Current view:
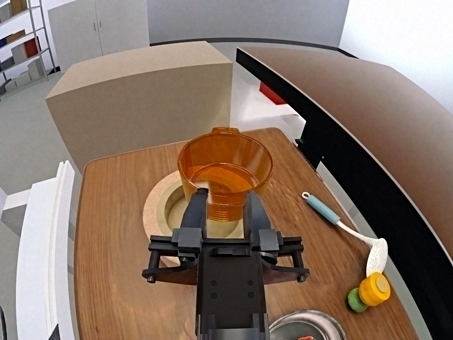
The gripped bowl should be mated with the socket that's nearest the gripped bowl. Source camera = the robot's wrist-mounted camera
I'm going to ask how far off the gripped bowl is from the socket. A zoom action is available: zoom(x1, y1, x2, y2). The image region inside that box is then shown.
zoom(120, 110, 300, 290)
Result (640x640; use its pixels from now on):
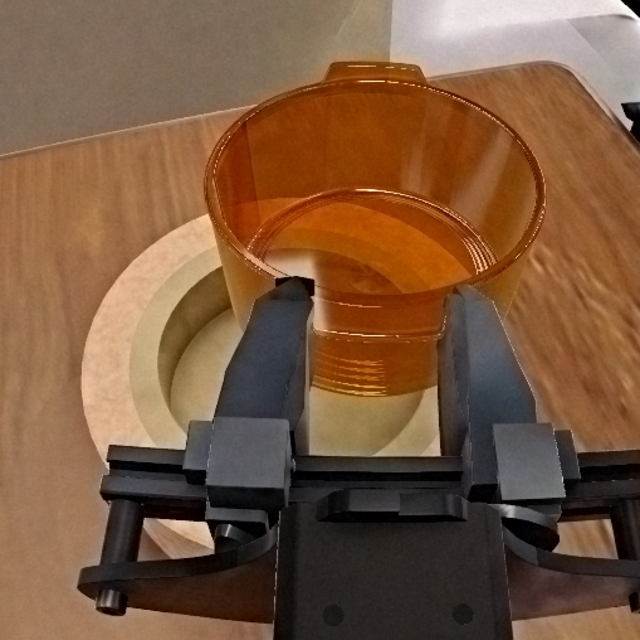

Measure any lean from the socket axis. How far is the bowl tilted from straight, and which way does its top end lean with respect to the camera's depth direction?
3.6 degrees, top end away from the camera

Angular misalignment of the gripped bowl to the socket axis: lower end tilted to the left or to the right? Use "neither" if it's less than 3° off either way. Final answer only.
neither

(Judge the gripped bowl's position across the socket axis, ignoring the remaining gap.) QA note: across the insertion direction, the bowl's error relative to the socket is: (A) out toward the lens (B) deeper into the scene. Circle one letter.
B

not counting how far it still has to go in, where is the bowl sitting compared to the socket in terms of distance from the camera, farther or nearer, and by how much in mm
farther, 6.3 mm
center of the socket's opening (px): (292, 351)
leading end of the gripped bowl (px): (370, 281)
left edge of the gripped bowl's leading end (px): (231, 280)
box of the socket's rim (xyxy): [157, 248, 429, 477]
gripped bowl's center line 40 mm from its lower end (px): (376, 171)
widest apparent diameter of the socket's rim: 272 px
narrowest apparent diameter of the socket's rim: 228 px
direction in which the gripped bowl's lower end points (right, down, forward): [-0.05, 0.73, 0.68]
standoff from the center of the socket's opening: 27.1 mm
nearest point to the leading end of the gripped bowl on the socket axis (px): (289, 298)
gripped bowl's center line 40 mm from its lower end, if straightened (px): (378, 178)
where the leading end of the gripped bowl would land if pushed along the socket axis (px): (365, 335)
